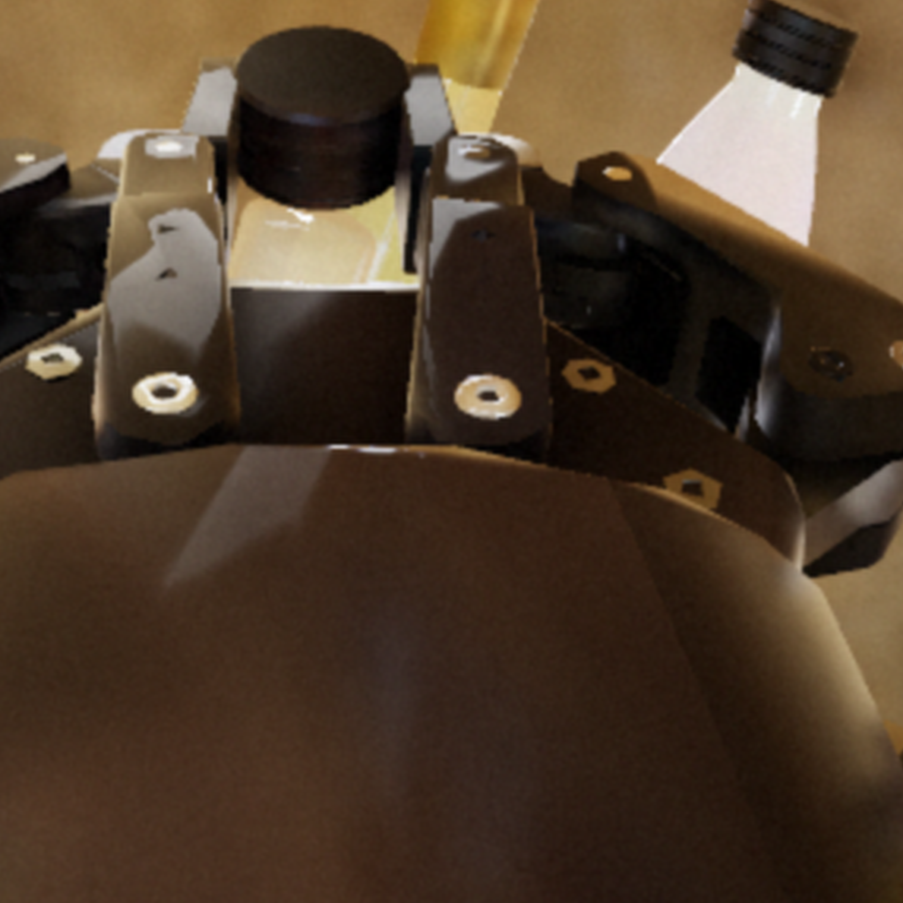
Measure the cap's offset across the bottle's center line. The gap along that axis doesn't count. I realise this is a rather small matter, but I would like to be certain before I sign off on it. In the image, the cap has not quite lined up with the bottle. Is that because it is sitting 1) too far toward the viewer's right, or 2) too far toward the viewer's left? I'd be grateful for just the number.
2
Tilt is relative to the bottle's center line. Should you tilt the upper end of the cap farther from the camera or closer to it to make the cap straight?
farther
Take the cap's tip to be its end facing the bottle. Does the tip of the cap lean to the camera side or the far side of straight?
It leans to the far side, by 15°.
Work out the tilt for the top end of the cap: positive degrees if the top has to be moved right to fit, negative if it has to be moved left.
+12°
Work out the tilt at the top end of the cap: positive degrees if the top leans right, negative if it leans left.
-12°
